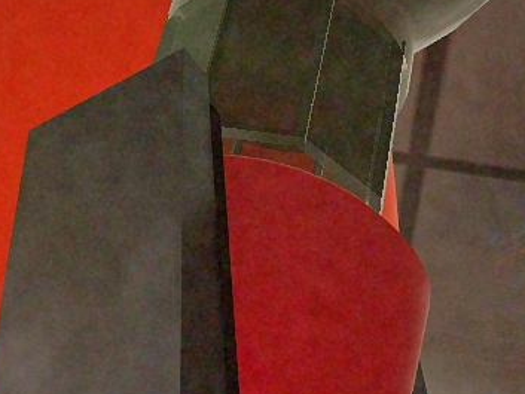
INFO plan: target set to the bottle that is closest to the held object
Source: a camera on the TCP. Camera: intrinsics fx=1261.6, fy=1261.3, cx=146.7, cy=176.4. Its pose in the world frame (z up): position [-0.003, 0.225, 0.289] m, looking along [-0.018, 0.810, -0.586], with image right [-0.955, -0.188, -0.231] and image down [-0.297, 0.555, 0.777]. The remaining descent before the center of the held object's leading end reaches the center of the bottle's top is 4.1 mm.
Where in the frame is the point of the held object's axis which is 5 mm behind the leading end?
(249, 295)
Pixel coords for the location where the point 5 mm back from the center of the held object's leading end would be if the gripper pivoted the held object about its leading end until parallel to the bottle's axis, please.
(252, 296)
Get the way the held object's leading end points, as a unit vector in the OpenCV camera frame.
[0.29, -0.77, 0.57]
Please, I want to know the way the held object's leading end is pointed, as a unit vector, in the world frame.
[-0.06, -0.02, -1.00]
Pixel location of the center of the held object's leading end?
(262, 251)
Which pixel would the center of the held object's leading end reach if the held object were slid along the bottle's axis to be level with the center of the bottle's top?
(270, 216)
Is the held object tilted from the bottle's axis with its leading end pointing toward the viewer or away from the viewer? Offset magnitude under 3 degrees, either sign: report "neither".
neither
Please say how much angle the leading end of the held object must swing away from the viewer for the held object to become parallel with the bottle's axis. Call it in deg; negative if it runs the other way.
+0.6
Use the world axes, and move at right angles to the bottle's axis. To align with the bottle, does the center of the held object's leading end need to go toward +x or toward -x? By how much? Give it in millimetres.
2.0 mm +x
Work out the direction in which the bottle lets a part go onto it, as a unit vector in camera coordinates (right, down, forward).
[0.23, -0.78, 0.59]
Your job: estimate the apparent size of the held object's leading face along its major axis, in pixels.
332
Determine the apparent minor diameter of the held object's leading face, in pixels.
181
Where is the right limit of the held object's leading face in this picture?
(424, 297)
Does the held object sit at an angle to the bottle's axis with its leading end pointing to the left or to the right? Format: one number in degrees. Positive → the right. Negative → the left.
+3.7
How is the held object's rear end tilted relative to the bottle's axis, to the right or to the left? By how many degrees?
3.7 degrees left
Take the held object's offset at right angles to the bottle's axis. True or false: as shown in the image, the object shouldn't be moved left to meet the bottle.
False
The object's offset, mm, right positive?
2.0 mm
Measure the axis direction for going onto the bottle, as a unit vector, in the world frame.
[0.00, 0.00, -1.00]
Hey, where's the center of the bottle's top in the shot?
(249, 212)
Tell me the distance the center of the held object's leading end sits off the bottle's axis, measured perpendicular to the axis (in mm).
2.0
